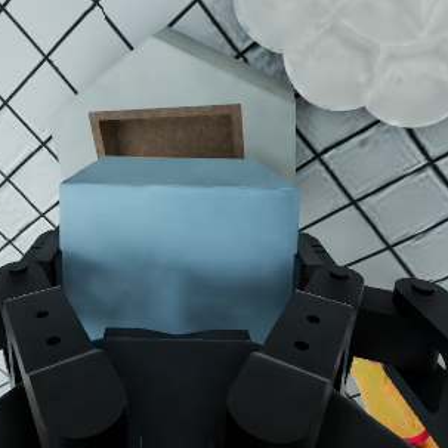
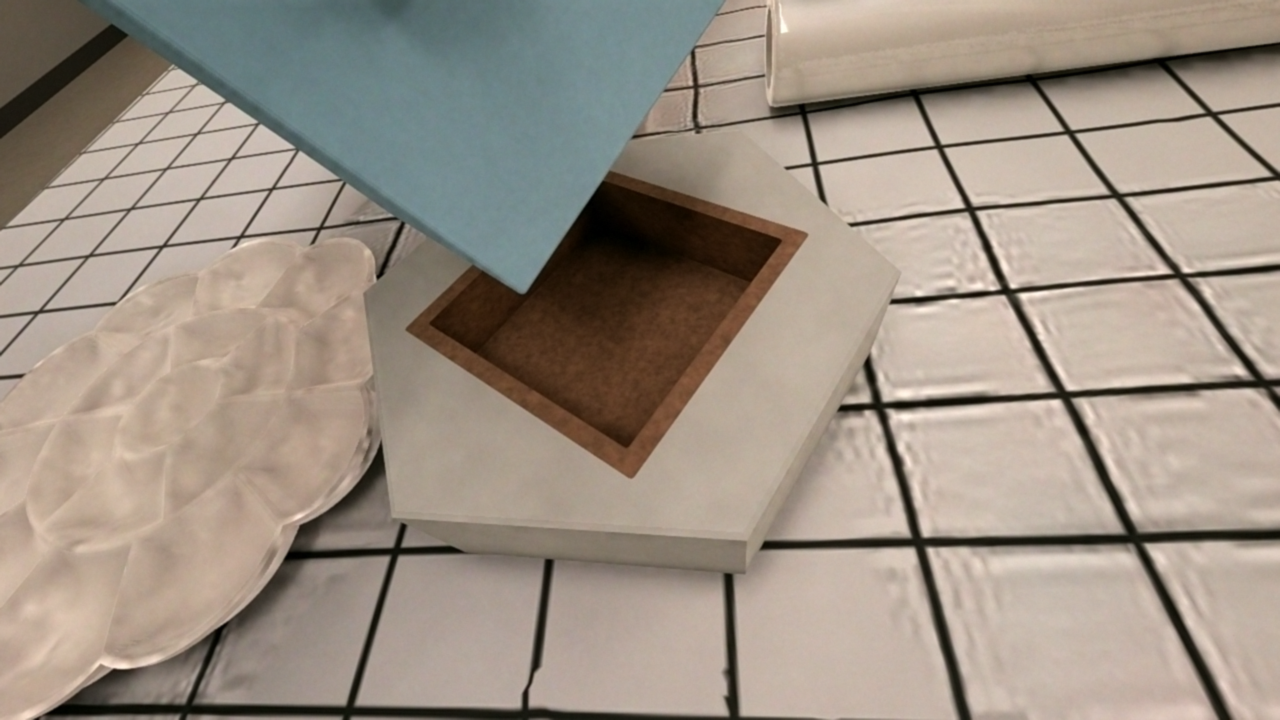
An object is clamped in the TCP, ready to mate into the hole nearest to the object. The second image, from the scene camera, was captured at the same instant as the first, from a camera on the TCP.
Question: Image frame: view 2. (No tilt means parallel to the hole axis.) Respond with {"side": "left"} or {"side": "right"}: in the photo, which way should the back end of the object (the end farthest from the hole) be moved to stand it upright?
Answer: {"side": "right"}
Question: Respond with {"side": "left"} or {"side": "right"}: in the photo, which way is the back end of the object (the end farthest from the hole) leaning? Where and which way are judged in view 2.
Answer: {"side": "left"}
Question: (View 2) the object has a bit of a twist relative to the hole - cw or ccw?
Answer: cw
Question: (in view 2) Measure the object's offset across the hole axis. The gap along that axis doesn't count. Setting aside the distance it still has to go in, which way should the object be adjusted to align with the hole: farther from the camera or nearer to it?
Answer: Nearer
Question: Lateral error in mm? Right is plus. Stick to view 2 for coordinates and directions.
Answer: -2 mm
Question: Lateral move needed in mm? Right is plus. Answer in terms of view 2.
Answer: 2 mm
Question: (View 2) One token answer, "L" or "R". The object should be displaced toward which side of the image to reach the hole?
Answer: R
